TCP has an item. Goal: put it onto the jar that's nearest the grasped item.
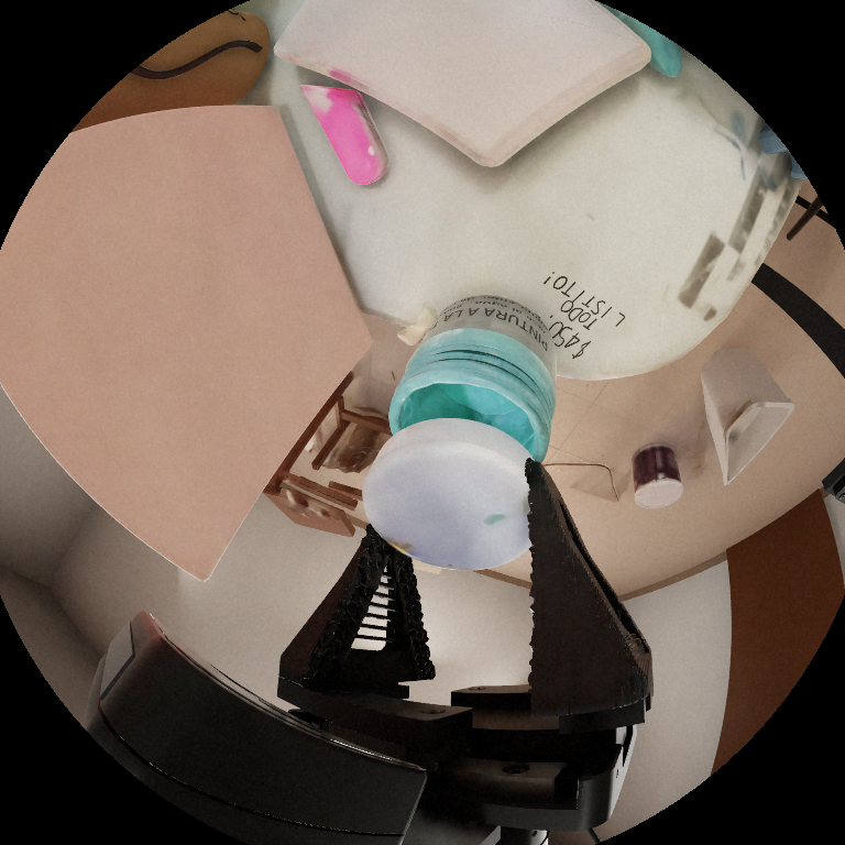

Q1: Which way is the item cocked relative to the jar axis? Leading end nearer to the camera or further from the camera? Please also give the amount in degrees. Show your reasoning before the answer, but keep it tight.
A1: Leading end at (456, 491)
10 mm back along its center line: (452, 509)
If it were straight, that would be at (449, 512)
The difference has a component of 3.0 px nearer to the camera
At about 1.18 px/mm, that's 3.0 / 1.18 = 2.5 mm
Its back end leans asin(2.5 / 10) = 14° that way, so its leading end points further from the camera
Answer: further, 14 degrees
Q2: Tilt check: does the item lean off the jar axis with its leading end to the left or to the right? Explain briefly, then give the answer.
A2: Leading end at (456, 491)
10 mm back along its center line: (452, 509)
If it were straight, that would be at (449, 512)
The difference has a component of 1.7 px to the right
At about 2.62 px/mm, that's 1.7 / 2.62 = 0.6 mm
Its back end leans asin(0.6 / 10) = 3° that way, so its leading end points to the left
Answer: left
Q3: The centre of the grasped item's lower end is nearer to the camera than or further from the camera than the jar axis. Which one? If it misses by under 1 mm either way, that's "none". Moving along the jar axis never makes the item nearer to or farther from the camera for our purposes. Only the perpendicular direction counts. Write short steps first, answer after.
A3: Leading end at (456, 491), jar at (464, 442)
Gap along the axis ≈ 16.5 mm
Pushed straight on, it lands at (466, 460)
Its miss has a component of 16.7 px further from the camera
Scale that way ≈ 1.47 px/mm
Offset = 16.7 / 1.47 = 11.4 mm
Answer: further
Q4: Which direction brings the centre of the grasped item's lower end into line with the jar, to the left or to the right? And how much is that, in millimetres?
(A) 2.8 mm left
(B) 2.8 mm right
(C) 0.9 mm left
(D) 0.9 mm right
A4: A
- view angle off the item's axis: 45 degrees
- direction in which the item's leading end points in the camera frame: [0.23, -0.52, 0.82]
